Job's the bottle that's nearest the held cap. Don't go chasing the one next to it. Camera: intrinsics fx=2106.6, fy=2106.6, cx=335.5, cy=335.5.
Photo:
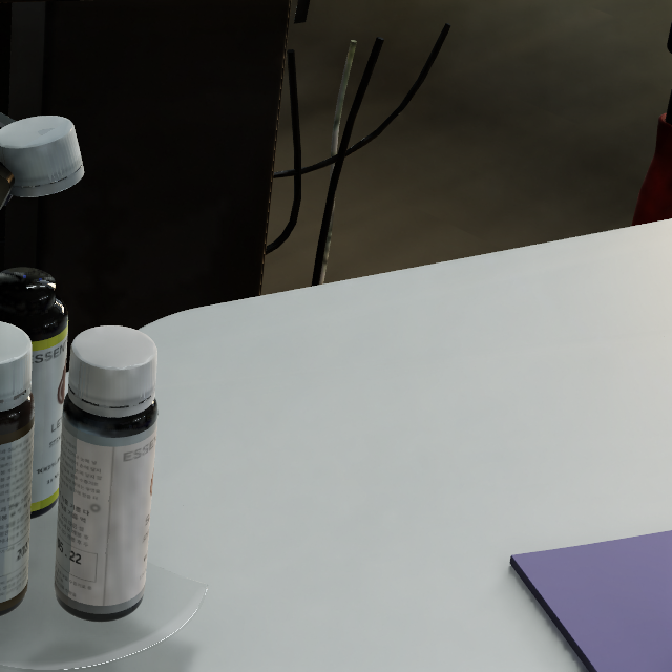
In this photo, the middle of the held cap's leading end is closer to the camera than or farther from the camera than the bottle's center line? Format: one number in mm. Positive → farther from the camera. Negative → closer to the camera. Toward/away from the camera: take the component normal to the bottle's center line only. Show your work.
Leading end at [43, 179], bottle at [24, 282]
Gap along the axis ≈ 26.1 mm
Pushed straight on, it lands at [40, 266]
Its miss has a component of 16.0 px farther from the camera
Scale that way ≈ 1.9 px/mm
Offset = 16.0 / 1.9 = 8.4 mm
Final answer: 8.4
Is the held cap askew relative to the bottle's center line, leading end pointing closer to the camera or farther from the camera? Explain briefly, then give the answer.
If it were straight, the held cap would be seen about 63° from end-on
It's seen about 67° from end-on
Its top leans 67 - 63 = 4° farther from the camera, so its leading end points closer to the camera
Final answer: Closer
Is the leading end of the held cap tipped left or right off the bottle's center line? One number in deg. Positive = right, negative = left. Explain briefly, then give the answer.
Leading end at [43, 179]
10 mm back along its center line: [35, 144]
If it were straight, that would be at [44, 145]
The difference has a component of 9.1 px left
At about 3.93 px/mm, that's 9.1 / 3.93 = 2.3 mm
Its top leans asin(2.3 / 10) = 13° that way, so its leading end points right
Final answer: 13
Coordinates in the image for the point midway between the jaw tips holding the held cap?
[10, 190]
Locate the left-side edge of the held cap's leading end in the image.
[2, 186]
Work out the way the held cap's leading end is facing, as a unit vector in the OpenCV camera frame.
[0.13, 0.87, 0.47]
